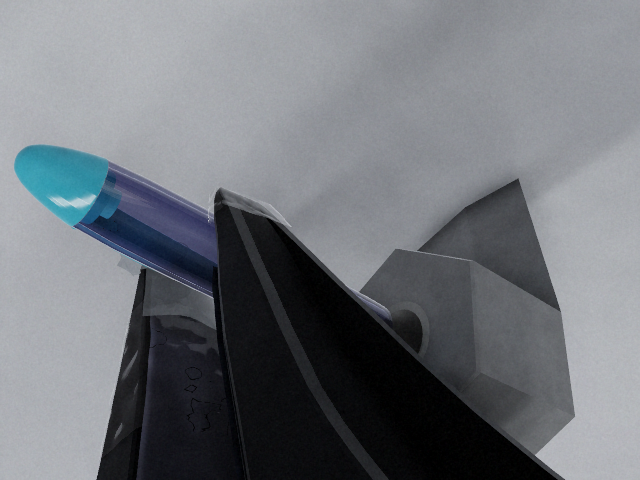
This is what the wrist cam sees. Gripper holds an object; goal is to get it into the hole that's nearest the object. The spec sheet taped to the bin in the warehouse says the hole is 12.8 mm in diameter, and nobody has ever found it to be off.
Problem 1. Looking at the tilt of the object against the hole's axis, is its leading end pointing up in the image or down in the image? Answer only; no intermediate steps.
Down
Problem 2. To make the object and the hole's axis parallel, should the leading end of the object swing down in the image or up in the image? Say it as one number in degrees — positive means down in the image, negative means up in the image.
-2
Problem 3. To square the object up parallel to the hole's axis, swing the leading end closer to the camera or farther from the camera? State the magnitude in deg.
0 degrees
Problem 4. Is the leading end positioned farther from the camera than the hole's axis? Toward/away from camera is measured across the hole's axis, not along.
Yes
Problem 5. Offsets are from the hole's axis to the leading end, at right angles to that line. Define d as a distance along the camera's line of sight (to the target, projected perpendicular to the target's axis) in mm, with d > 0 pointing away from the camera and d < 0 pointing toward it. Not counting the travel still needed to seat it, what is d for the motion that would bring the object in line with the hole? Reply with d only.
-3.8
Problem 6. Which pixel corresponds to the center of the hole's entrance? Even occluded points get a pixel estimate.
(395, 343)
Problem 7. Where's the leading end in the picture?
(368, 335)
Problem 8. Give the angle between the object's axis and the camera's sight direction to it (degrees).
51 degrees
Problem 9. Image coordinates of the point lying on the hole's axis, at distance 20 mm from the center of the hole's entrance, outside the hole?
(311, 304)
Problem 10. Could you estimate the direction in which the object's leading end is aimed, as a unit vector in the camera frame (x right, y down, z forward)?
[0.73, 0.43, 0.54]
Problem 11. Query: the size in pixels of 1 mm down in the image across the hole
5.6
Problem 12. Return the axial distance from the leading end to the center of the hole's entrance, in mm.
3.3 mm
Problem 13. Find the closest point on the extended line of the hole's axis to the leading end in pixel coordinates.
(382, 337)
